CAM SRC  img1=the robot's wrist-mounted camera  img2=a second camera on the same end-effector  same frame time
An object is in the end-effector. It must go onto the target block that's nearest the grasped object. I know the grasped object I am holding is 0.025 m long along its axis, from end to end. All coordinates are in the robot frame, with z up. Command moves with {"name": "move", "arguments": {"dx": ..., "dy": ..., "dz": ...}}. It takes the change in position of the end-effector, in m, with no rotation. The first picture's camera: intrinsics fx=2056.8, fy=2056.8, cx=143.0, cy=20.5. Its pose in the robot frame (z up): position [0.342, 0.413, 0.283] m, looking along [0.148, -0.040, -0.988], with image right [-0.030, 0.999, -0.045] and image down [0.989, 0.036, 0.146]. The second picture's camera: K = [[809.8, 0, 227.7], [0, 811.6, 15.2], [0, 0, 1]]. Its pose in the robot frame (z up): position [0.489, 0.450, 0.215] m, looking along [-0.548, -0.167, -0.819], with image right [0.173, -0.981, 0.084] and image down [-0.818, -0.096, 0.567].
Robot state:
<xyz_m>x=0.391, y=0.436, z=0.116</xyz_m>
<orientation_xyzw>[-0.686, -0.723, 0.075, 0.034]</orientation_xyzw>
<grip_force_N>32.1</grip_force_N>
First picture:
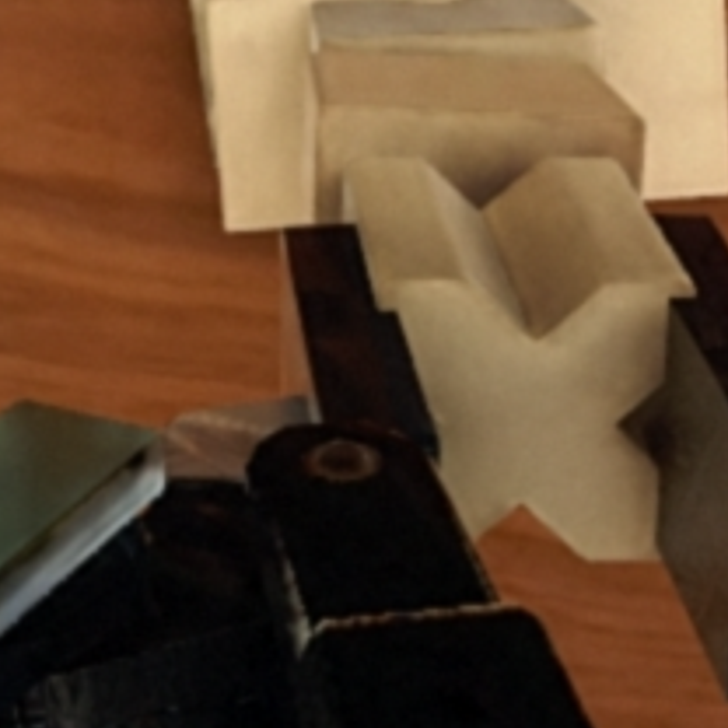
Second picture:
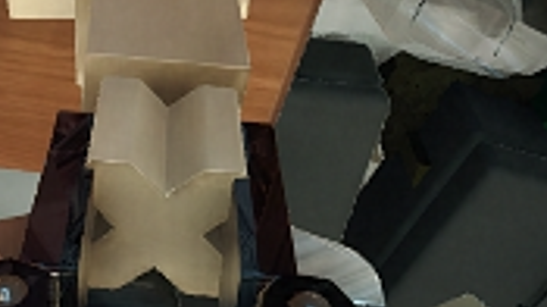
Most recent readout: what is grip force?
32.1 N
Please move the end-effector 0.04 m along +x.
{"name": "move", "arguments": {"dx": 0.040, "dy": 0.000, "dz": 0.000}}
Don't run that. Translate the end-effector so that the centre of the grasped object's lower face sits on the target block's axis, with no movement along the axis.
{"name": "move", "arguments": {"dx": 0.000, "dy": 0.000, "dz": 0.000}}
